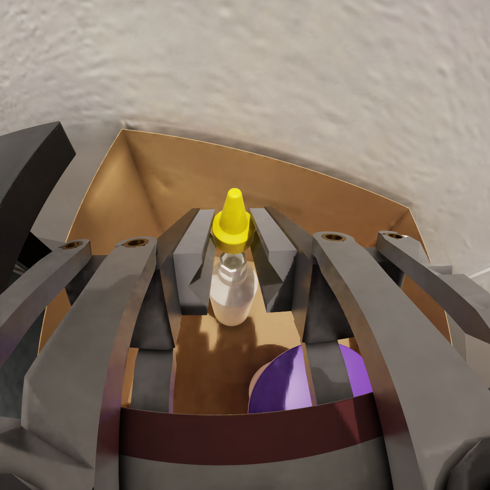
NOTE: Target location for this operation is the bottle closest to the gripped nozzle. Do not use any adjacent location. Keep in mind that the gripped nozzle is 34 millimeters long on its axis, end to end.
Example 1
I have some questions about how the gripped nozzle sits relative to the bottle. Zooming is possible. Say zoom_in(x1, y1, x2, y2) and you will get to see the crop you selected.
zoom_in(160, 170, 290, 300)
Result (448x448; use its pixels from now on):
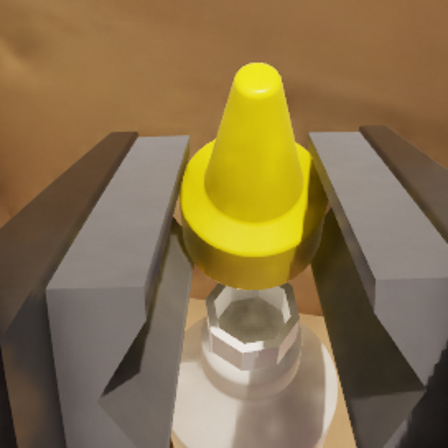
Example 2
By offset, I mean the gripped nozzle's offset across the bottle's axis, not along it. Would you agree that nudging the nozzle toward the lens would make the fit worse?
No
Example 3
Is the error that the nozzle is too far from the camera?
Yes
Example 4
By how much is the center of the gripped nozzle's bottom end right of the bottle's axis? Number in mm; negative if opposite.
-0.4
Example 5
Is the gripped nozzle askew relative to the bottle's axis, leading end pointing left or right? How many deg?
Left, 0.2°
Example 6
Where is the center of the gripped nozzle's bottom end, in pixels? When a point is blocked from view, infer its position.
[252, 230]
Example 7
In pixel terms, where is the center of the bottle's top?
[252, 309]
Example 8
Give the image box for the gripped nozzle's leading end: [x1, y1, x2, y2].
[183, 173, 320, 292]
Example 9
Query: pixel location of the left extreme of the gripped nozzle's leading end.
[183, 228]
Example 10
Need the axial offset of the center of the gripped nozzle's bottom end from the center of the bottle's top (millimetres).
17.5 mm
